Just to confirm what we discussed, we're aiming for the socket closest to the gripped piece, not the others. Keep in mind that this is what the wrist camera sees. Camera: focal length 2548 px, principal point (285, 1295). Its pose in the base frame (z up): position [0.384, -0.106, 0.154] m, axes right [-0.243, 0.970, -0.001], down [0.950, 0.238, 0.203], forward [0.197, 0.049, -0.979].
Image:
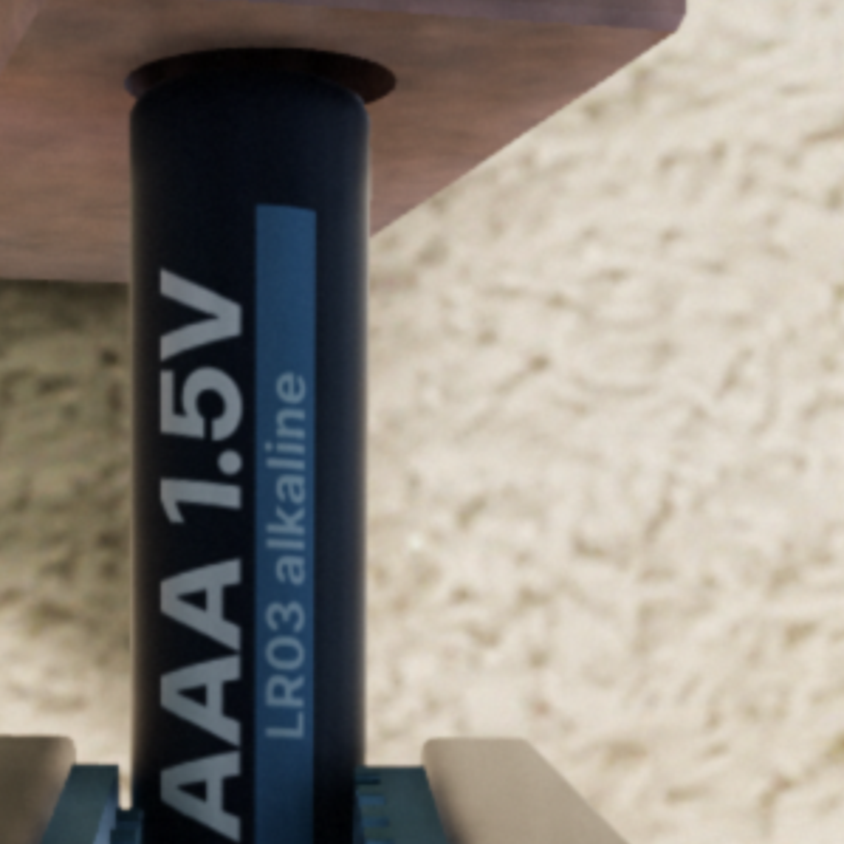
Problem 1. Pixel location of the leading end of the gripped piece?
(249, 102)
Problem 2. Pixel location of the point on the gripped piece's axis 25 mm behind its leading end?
(248, 701)
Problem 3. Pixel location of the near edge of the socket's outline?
(260, 46)
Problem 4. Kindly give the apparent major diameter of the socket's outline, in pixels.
272 px
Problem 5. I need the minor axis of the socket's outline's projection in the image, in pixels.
71 px
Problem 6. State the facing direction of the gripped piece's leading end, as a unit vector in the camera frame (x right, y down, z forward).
[0.00, -1.00, -0.10]
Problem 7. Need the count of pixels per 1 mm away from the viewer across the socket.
6.2
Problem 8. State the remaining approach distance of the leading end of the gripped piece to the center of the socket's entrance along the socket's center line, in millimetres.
0.8 mm
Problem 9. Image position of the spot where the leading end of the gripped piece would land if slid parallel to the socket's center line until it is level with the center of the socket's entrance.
(249, 83)
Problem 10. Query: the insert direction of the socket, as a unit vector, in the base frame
[-0.97, -0.25, 0.00]
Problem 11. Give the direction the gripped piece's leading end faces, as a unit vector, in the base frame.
[-0.97, -0.24, -0.11]
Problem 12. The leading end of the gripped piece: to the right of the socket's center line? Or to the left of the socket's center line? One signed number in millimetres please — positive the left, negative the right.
0.5
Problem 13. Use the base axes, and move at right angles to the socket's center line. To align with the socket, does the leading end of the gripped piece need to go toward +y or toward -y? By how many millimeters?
+y, 0.5 mm
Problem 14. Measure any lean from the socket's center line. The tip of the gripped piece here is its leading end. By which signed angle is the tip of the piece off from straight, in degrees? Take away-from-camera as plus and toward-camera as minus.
+6.0°
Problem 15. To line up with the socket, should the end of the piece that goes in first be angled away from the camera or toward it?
toward
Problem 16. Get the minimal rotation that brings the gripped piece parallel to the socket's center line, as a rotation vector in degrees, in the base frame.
[-2, 6, 1]
